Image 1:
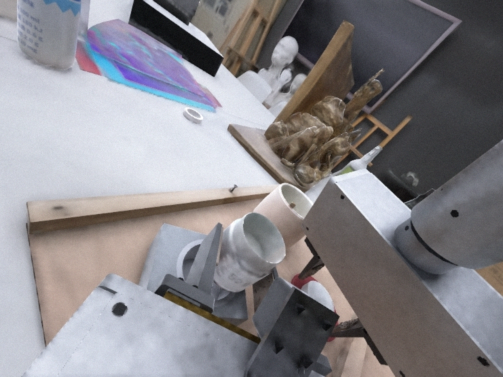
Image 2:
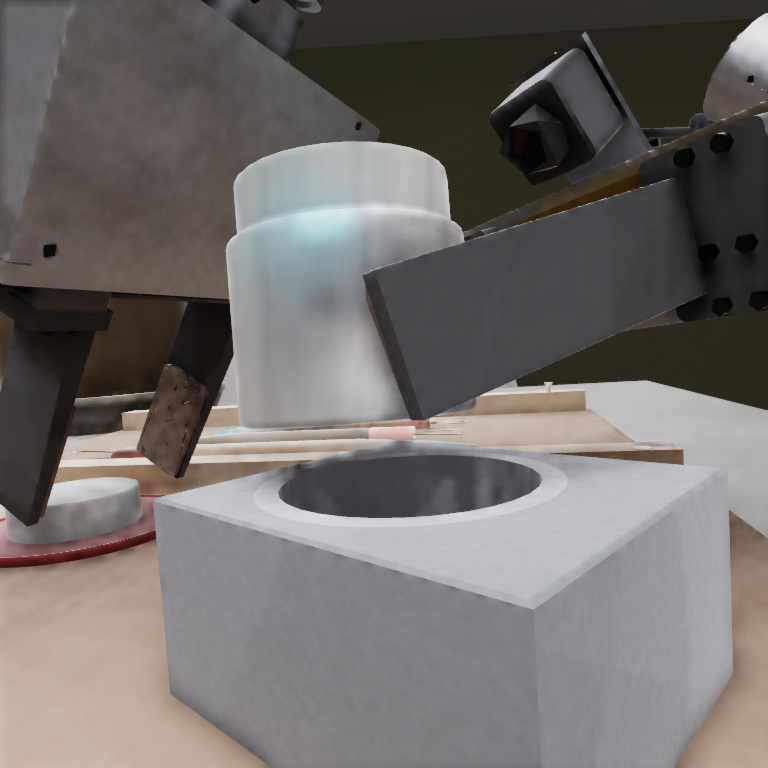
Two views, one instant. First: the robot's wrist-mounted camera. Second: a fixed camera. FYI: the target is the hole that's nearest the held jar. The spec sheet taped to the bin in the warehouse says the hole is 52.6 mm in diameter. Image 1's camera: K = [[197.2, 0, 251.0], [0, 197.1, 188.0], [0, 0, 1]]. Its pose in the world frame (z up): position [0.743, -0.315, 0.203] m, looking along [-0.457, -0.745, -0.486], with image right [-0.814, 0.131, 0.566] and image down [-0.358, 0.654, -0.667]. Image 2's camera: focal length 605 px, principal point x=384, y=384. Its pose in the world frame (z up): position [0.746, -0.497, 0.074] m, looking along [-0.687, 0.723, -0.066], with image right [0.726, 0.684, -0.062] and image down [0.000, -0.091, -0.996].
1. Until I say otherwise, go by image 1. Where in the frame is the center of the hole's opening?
x=210, y=269
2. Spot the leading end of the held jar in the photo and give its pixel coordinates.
x=228, y=263
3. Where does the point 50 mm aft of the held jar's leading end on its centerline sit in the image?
x=264, y=236
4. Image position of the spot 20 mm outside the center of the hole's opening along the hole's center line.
x=221, y=258
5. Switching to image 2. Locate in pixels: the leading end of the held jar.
x=359, y=417
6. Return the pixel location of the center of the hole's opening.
x=408, y=480
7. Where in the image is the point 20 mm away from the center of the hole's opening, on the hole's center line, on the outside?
x=402, y=382
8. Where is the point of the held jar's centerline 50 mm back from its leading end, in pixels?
x=341, y=186
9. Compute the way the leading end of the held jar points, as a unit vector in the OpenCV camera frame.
[0.08, 1.00, -0.01]
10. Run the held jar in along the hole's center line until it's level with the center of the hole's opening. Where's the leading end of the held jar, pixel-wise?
x=363, y=475
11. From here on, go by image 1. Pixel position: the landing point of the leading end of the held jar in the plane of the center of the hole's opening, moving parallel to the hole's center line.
x=222, y=270
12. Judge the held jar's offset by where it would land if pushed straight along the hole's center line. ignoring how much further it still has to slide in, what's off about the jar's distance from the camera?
it's too far
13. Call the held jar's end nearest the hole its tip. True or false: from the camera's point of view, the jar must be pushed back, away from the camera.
False
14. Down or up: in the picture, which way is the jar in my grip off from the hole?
down
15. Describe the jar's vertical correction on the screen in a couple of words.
Move it up
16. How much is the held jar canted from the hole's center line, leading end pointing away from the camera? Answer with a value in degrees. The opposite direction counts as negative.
-1
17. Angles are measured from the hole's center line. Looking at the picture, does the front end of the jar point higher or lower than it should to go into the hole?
higher
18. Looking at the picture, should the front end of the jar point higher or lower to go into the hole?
lower
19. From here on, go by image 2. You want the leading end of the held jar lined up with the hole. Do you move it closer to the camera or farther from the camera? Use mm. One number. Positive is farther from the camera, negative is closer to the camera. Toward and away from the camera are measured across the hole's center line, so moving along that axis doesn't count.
-7.2
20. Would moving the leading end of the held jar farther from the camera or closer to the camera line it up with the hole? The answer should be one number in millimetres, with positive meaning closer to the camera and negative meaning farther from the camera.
7.2
